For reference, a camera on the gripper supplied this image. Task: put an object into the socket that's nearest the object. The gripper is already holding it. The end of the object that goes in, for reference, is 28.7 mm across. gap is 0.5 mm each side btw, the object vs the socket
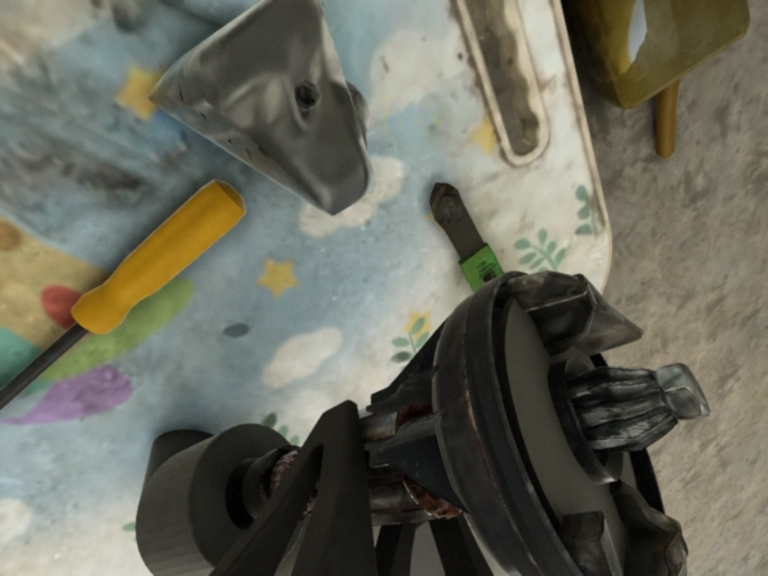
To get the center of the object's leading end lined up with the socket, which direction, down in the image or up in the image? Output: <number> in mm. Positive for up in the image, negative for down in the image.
0

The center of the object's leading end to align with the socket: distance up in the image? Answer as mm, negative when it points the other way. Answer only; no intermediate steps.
0

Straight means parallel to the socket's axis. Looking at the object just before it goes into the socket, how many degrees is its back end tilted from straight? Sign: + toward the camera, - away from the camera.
+9°

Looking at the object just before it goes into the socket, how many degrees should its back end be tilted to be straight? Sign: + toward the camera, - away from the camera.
-9°

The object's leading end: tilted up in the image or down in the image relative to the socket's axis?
Up

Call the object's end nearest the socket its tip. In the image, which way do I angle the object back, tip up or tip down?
Tip down
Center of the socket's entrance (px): (255, 493)
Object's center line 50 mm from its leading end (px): (342, 470)
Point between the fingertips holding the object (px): (381, 430)
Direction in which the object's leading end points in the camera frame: [-0.69, 0.42, 0.60]
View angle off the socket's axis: 37 degrees
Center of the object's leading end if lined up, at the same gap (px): (270, 488)
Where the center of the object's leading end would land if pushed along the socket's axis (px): (255, 492)
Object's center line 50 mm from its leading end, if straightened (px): (355, 459)
